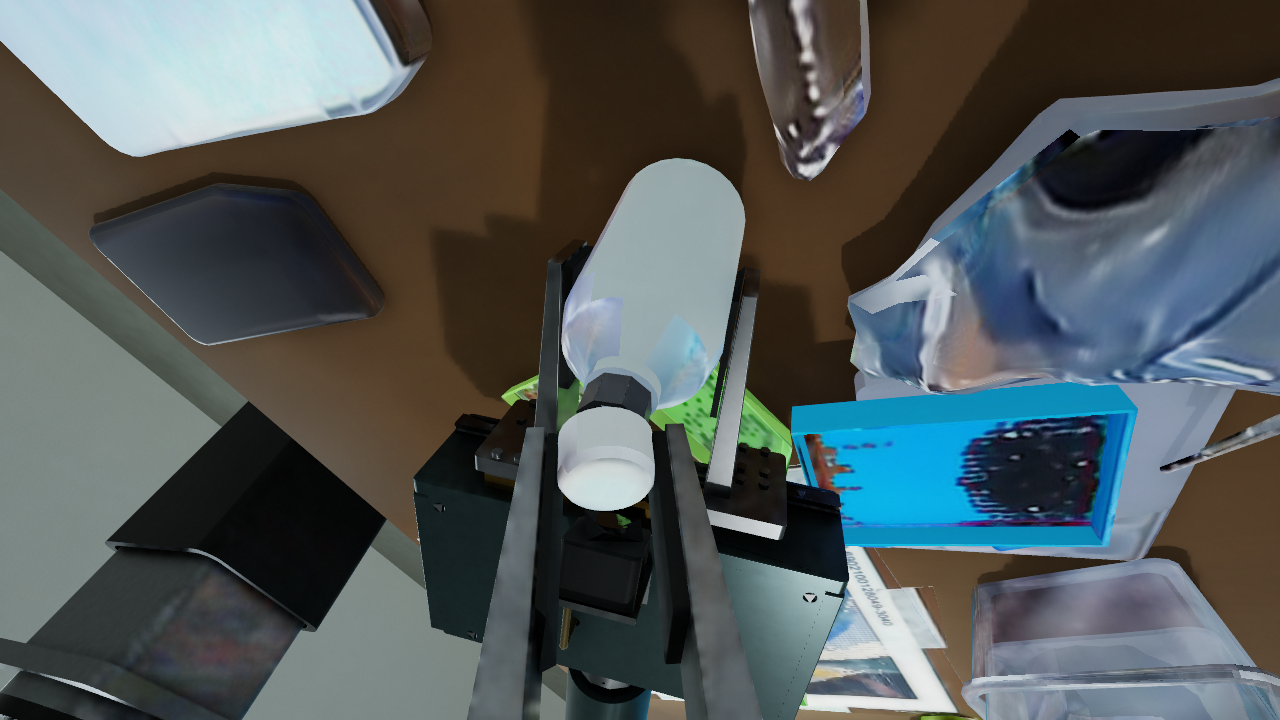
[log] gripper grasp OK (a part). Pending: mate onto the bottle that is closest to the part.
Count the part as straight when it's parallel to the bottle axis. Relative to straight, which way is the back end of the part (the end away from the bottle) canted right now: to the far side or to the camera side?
Camera side

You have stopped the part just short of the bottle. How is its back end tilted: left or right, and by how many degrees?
Right, 17°

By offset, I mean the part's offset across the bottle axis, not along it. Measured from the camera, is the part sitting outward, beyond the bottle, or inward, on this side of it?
Outward
